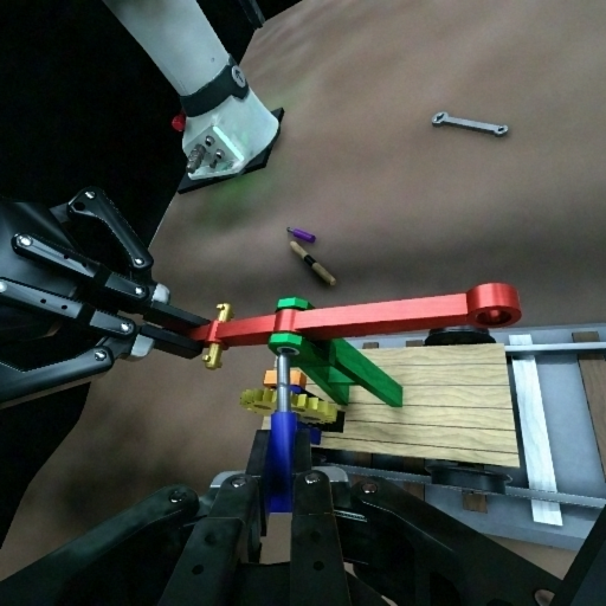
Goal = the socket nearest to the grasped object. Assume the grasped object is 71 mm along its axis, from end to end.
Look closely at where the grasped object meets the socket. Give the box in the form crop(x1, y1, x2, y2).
crop(200, 310, 320, 430)
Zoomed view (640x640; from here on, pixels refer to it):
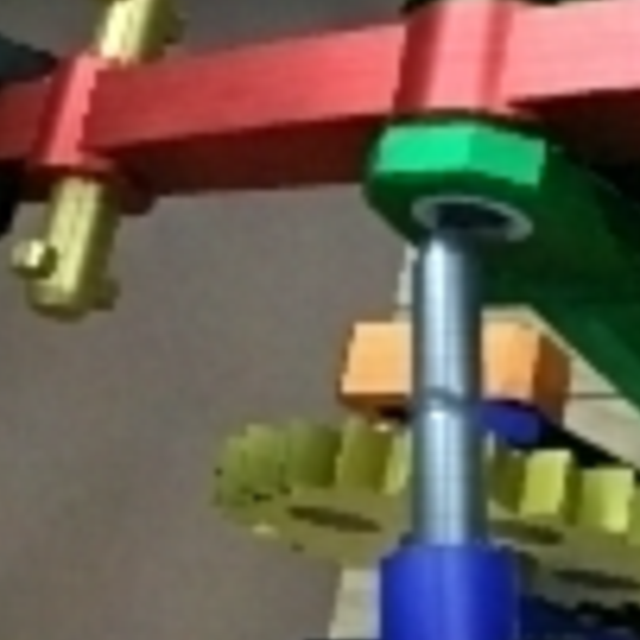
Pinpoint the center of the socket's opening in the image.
(471, 217)
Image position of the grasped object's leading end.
(446, 234)
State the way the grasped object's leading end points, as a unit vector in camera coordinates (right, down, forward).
[-0.04, -0.85, 0.53]
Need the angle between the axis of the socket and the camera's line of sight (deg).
70
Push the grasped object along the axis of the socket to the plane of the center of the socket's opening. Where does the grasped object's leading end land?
(449, 220)
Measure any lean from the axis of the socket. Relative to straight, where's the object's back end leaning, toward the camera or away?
It's leaning toward the camera.
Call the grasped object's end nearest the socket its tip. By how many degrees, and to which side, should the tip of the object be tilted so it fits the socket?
10° to the right
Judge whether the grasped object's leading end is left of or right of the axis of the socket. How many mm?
2 mm left
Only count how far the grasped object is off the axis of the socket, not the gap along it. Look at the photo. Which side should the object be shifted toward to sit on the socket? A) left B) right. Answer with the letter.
B
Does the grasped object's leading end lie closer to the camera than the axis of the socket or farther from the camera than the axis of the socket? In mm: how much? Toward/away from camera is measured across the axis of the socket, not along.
2 mm farther
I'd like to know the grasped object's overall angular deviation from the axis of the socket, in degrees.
11
